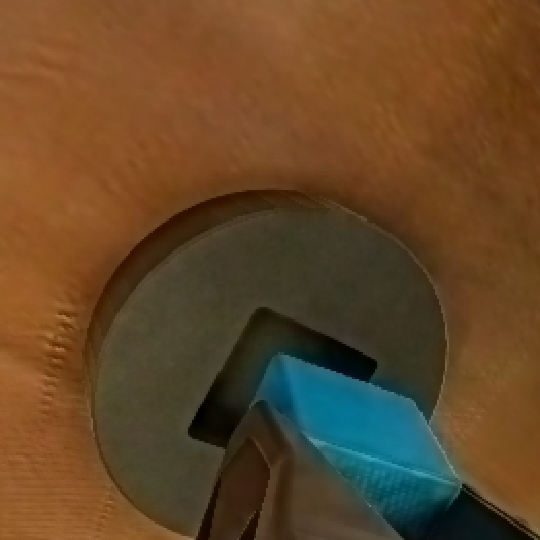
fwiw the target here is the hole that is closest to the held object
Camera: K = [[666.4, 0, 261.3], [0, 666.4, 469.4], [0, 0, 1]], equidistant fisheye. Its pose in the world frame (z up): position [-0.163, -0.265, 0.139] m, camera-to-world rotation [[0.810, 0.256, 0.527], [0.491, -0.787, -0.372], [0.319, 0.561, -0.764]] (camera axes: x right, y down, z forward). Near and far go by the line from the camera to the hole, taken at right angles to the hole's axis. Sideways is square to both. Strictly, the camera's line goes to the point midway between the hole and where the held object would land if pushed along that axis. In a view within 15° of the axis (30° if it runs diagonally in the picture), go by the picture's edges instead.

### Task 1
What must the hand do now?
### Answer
Swing the held object's rear end 10.3° to the right and 8.4° further from the camera, pivoting on its leading end. Roll it 8.5° clockwise, as seen from its rear end. Shift the held object 3.8 mm further from the camera. Then push it straight in.
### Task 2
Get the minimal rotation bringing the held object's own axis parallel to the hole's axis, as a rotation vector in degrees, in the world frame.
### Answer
[-5, 12, 0]
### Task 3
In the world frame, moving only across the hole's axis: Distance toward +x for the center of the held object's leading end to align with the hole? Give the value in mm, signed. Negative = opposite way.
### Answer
3.2
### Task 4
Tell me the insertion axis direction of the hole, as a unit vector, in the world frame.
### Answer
[0.00, 0.00, -1.00]
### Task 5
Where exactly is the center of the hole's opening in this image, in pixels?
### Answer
(285, 397)
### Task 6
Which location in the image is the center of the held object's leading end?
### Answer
(316, 436)
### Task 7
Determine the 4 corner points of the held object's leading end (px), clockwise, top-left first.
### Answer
(274, 348), (416, 399), (351, 511), (217, 474)
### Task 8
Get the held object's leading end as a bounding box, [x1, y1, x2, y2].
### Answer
[217, 348, 416, 511]
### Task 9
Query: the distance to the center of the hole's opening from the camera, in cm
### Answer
14.8 cm
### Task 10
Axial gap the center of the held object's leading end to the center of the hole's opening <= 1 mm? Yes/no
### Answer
no
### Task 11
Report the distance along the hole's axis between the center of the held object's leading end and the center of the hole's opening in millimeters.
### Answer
21.7 mm
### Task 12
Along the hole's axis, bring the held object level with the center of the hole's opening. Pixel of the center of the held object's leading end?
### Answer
(278, 384)
